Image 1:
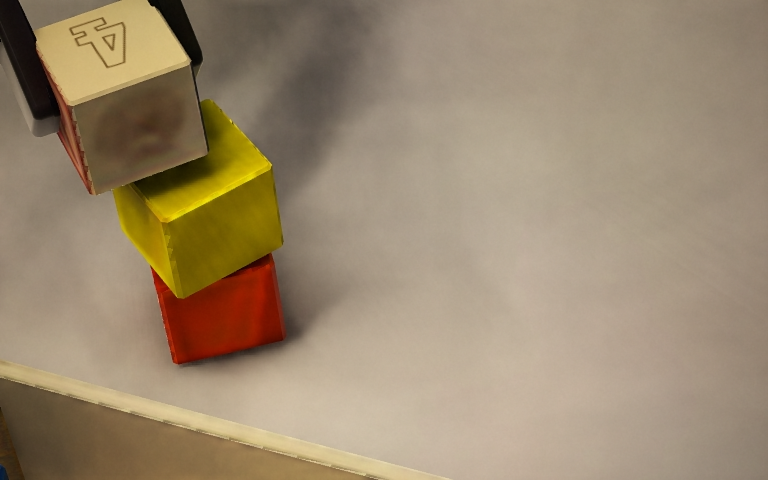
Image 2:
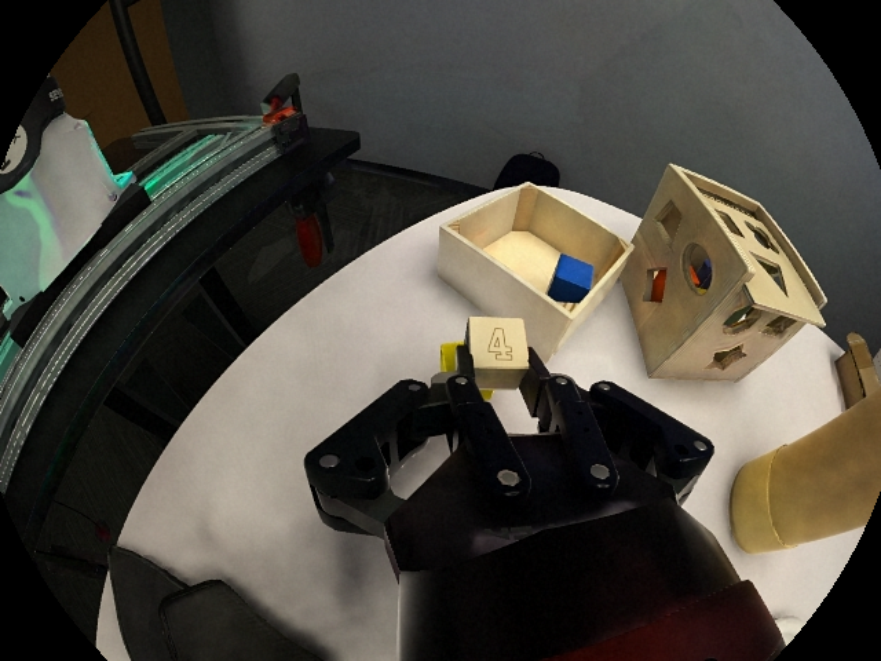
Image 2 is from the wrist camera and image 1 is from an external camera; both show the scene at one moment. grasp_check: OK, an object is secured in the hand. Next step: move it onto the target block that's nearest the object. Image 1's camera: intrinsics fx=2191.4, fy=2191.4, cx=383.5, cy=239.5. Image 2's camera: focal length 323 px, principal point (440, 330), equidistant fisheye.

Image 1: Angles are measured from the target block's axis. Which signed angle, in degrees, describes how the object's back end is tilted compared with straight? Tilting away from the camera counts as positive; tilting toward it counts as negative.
+2°
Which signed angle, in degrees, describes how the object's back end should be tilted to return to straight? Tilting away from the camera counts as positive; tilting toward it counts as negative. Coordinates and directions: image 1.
-2°
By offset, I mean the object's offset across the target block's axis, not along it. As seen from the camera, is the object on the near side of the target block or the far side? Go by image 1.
far
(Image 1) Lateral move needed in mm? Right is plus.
12.1 mm
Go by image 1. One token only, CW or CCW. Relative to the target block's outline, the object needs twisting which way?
CCW
